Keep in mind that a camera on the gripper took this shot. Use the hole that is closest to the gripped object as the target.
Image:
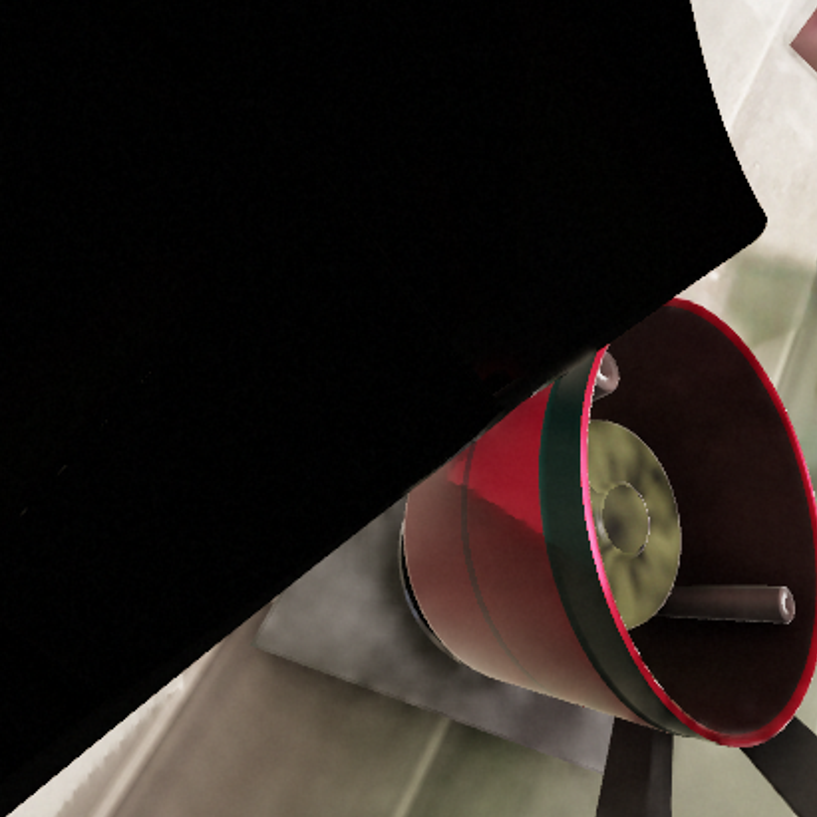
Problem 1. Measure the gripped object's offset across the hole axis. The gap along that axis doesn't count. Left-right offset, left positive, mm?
2 mm
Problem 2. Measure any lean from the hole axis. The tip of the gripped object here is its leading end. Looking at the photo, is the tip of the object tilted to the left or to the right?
To the left.
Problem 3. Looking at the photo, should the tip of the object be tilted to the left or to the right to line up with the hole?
To the right.
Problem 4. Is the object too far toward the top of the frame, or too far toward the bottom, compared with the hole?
Too far toward the top
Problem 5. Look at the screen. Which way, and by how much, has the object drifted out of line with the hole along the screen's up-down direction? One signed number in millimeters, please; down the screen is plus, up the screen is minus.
-4 mm
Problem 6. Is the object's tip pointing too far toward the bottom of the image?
Yes
